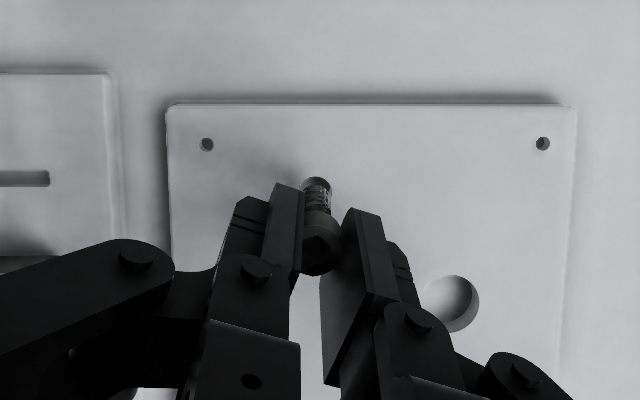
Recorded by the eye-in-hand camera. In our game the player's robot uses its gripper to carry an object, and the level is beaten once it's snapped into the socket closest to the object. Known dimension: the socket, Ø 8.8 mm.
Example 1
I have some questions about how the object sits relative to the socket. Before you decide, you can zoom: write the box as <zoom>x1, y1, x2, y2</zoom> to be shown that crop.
<zoom>260, 150, 370, 260</zoom>
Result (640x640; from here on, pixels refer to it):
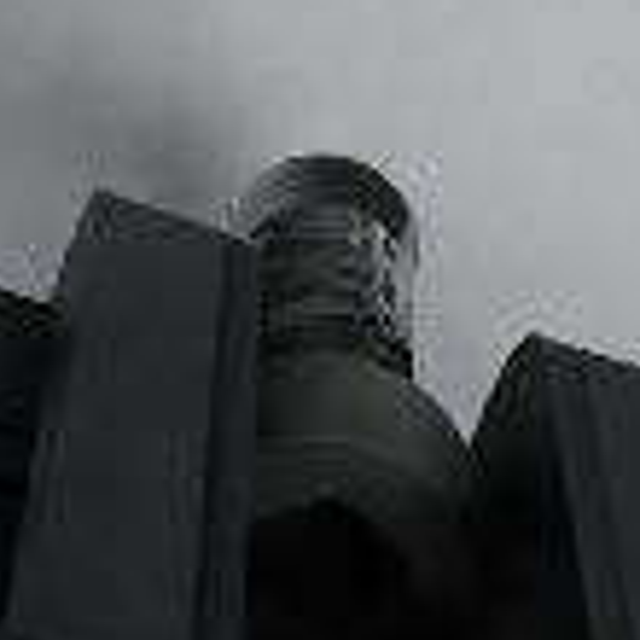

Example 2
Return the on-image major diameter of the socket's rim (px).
192 px

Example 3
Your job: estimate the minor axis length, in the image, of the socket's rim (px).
186 px

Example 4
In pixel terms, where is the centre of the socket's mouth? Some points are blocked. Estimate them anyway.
(319, 249)

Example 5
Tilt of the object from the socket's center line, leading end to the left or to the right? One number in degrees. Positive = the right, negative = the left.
1

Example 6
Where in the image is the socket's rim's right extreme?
(416, 248)

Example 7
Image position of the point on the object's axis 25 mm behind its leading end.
(312, 549)

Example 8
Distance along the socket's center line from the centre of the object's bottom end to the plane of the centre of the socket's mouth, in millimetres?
Hard to tell when looking along the axis: roughly 0 to 17 mm. A look from the side would settle it.

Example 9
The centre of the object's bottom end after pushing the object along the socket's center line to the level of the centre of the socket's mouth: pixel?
(315, 251)

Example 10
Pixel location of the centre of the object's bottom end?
(317, 286)

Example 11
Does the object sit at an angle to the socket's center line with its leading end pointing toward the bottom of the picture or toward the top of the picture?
Up

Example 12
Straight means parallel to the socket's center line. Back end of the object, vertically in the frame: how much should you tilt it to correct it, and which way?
13°, up

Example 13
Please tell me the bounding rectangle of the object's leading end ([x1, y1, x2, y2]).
[225, 200, 410, 369]

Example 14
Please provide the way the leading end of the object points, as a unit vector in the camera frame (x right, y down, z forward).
[0.00, -0.41, 0.91]

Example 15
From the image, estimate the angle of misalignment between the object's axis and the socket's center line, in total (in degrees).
13 degrees
